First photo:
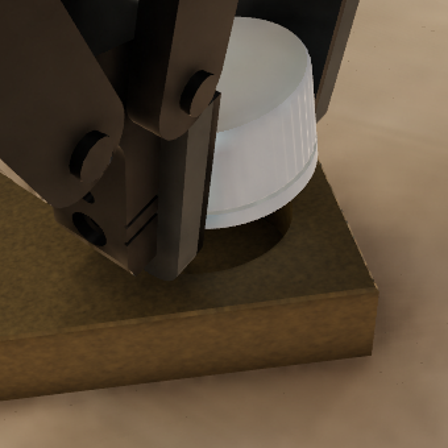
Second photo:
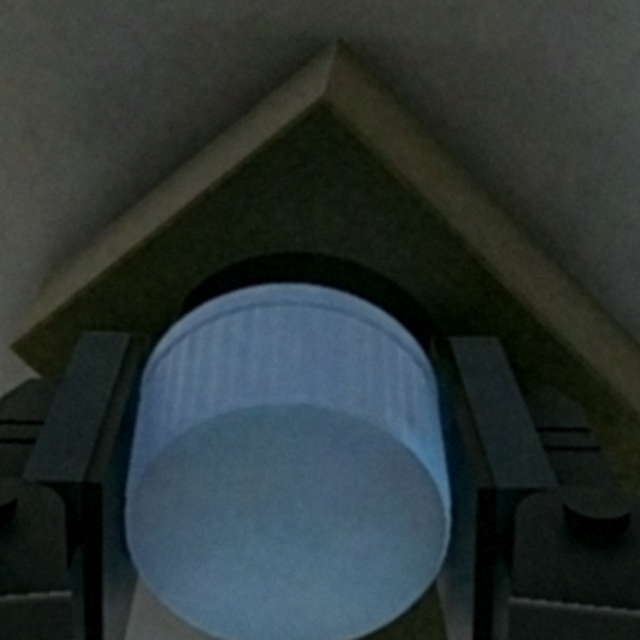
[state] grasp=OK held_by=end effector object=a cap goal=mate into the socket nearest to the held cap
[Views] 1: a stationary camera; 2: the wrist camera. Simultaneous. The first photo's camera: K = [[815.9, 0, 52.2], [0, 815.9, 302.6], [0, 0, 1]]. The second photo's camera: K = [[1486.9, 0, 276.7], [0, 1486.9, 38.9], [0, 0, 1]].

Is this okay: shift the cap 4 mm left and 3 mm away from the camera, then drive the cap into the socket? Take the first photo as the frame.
Not yet. Tilt the cap's back end 5° right and 7° away from the camera, pivoting on its leading end. Then make that move, and slide it straight in.
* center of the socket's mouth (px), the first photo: [197, 213]
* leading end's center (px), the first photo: [219, 163]
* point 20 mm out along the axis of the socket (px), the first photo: [189, 114]
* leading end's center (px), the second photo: [288, 408]
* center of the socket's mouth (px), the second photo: [307, 377]
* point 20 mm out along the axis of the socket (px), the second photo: [279, 502]
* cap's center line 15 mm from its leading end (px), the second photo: [287, 512]
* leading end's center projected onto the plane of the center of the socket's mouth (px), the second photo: [305, 338]
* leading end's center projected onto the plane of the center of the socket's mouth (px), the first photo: [222, 221]
